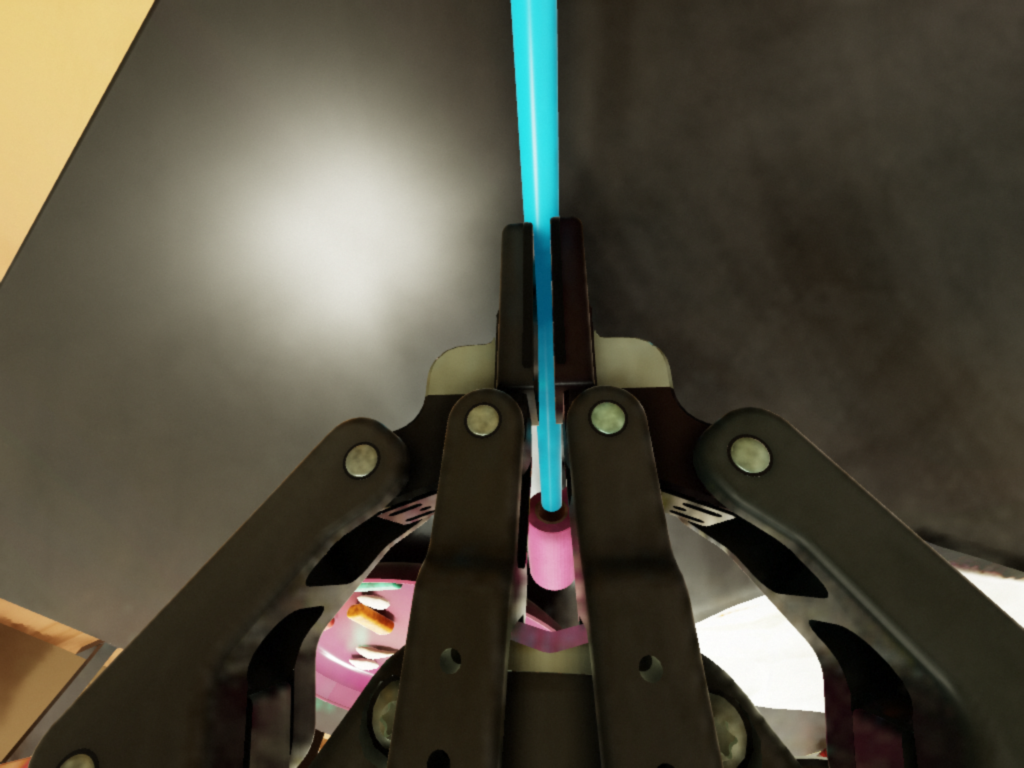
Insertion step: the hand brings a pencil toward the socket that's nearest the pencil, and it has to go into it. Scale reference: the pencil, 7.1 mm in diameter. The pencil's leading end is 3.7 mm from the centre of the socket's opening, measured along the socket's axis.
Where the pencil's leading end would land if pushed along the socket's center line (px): (551, 510)
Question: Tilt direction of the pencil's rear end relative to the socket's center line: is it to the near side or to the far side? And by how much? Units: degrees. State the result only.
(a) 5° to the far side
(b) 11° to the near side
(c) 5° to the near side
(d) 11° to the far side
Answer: c
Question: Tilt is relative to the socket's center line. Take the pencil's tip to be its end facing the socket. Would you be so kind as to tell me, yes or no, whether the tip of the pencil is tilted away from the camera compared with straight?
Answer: Yes
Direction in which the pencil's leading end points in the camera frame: [0.08, 0.78, 0.62]
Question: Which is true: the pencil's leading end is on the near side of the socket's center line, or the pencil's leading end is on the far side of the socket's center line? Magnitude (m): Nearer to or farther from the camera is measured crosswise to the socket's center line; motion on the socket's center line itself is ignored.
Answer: 0.000 m
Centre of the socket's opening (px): (551, 510)
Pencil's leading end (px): (551, 503)
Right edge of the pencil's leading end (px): (561, 503)
